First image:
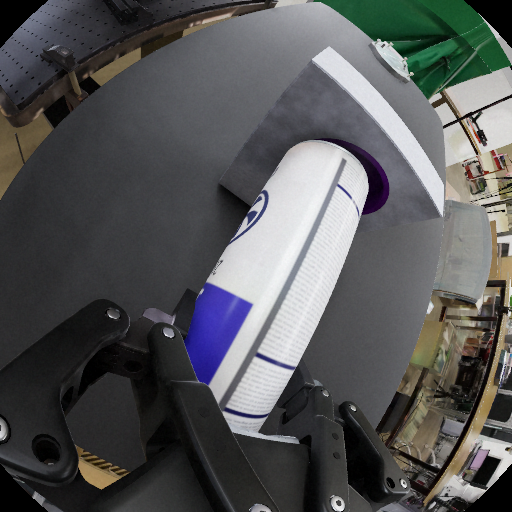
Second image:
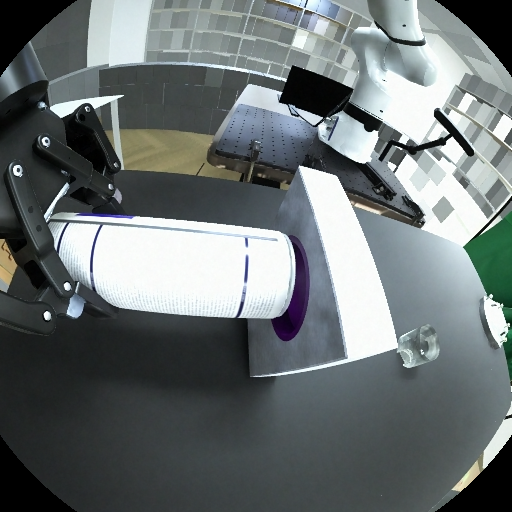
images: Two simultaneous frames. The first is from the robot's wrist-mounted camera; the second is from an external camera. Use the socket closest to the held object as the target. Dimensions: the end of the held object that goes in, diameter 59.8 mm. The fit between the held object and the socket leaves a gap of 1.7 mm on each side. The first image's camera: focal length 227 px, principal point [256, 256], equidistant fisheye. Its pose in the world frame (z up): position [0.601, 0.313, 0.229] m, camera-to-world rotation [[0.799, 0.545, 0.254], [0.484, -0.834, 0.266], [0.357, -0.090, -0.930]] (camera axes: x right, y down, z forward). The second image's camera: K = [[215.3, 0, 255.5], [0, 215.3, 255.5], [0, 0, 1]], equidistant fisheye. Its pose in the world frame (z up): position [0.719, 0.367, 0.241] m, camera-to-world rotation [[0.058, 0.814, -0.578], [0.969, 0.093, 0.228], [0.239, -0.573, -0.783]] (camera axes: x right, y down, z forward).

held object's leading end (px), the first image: [326, 174]
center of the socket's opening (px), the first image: [338, 181]
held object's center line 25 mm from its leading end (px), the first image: [313, 201]
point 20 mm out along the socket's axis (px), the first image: [329, 202]
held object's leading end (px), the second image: [278, 275]
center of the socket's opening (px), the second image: [284, 288]
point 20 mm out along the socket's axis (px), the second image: [255, 286]
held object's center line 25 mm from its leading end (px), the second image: [242, 272]
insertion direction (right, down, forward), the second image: [0.97, 0.09, 0.23]
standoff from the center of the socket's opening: 3.3 mm
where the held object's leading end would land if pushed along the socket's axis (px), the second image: [282, 275]
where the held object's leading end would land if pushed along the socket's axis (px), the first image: [327, 171]
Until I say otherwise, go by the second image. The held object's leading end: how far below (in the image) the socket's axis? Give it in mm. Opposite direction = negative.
-8.7
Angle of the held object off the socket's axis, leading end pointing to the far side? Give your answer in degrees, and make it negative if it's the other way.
1
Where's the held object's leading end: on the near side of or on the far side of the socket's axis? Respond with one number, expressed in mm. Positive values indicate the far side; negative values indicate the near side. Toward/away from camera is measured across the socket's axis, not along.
5.5
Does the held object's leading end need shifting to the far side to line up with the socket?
no
